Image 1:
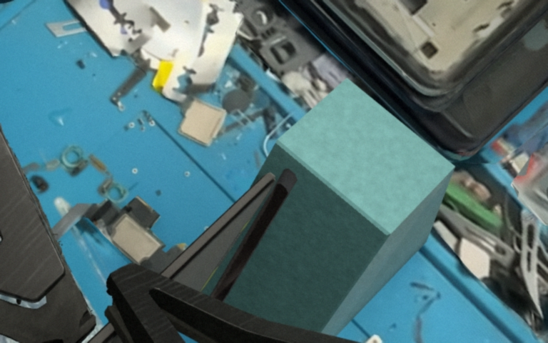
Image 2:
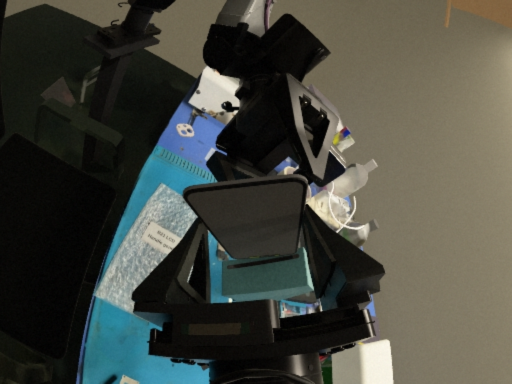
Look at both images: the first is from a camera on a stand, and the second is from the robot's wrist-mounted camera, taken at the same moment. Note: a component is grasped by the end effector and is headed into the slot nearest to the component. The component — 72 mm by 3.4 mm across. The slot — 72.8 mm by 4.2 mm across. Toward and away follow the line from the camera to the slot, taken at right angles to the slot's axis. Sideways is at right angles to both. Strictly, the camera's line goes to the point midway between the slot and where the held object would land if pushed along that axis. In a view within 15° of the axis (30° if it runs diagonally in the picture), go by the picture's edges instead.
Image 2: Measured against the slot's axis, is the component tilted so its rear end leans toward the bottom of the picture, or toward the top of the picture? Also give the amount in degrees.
Down, 3°
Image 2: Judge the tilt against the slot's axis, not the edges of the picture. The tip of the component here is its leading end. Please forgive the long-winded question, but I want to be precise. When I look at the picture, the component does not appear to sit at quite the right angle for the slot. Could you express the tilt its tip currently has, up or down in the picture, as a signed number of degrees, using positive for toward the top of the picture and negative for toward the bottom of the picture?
+3°
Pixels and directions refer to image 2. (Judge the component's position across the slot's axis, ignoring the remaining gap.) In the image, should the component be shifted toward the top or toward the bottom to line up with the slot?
Toward the bottom
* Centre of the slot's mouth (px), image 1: [243, 253]
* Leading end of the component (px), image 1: [226, 246]
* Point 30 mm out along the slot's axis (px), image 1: [187, 306]
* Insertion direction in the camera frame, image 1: [0.56, -0.50, 0.66]
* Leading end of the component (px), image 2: [264, 256]
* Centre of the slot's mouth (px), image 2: [261, 262]
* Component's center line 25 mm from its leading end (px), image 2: [262, 249]
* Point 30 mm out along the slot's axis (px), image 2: [250, 254]
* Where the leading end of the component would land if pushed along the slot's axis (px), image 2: [266, 258]
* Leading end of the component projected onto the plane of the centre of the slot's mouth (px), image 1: [241, 232]
